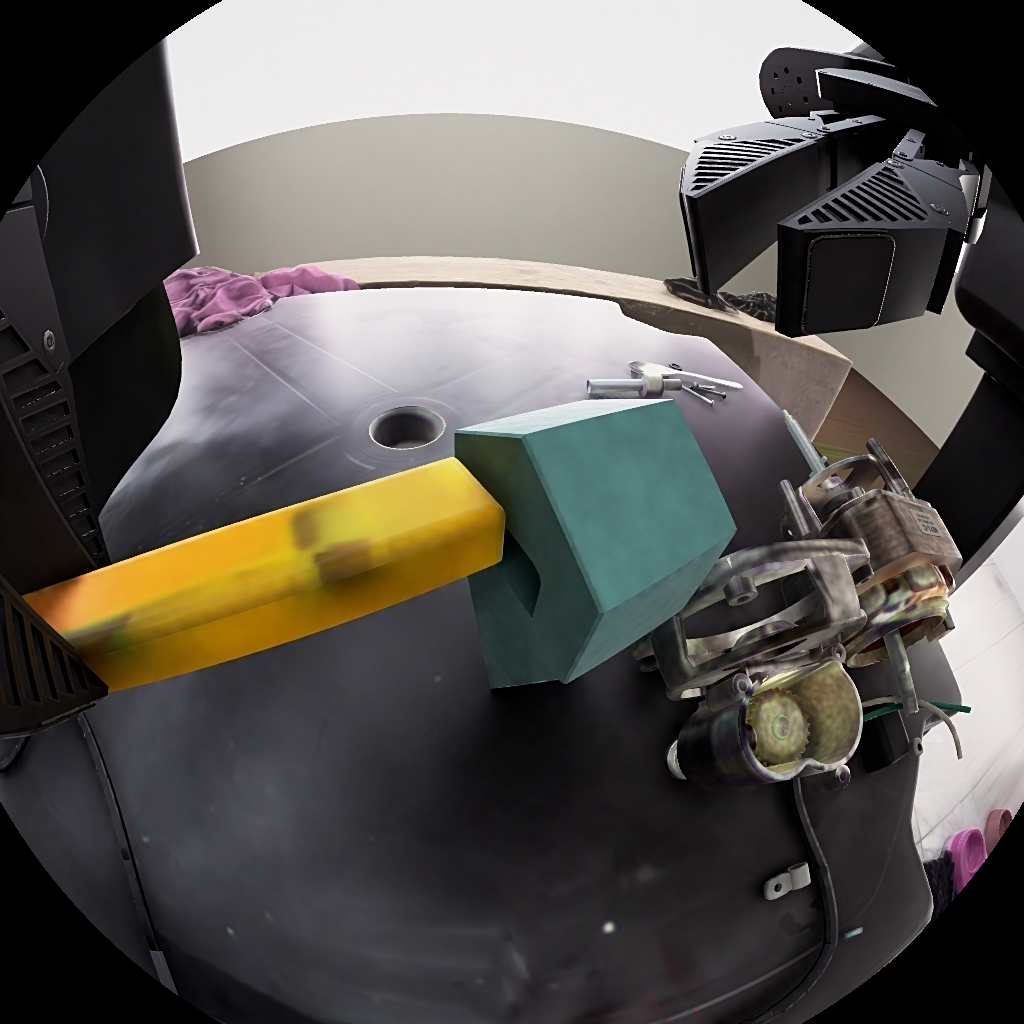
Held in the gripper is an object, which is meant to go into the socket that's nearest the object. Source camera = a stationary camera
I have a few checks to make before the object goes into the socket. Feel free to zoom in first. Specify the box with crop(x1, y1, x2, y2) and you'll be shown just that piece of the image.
crop(70, 150, 650, 730)
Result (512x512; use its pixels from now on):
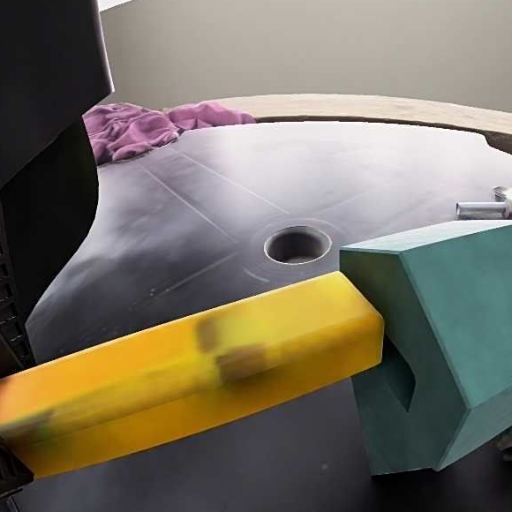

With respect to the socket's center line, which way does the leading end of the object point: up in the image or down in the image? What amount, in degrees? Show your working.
Leading end at (364,312)
50 mm back along its center line: (142,380)
If it were straight, that would be at (144,389)
The difference has a component of 9.2 px up in the image
At about 5.02 px/mm, that's 9.2 / 5.02 = 1.8 mm
Its tail end leans asin(1.8 / 50) = 2° that way, so its leading end points down in the image
=> Down, 2°

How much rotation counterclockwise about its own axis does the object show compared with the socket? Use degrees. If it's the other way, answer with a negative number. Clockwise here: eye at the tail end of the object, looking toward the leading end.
5

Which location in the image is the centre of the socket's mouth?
(385,358)

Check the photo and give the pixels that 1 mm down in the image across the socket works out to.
4.4

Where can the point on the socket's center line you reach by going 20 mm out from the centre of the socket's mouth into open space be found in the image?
(303,390)

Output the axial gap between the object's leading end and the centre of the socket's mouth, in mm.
1.7 mm

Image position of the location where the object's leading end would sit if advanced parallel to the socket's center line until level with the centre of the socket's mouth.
(370,310)

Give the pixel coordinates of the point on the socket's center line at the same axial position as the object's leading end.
(379,361)
